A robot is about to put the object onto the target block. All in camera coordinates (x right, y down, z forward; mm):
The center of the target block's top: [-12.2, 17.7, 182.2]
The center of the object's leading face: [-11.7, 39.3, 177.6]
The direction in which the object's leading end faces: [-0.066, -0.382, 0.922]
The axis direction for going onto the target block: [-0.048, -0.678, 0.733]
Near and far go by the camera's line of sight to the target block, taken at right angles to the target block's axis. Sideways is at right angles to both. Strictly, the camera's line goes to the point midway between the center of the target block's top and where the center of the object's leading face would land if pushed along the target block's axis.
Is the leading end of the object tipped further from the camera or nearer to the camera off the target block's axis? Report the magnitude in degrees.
20° further
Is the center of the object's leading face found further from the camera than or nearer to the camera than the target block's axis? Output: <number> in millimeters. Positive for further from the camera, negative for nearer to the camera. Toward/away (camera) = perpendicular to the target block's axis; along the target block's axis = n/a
13
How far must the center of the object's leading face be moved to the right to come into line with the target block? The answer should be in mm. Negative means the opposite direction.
0
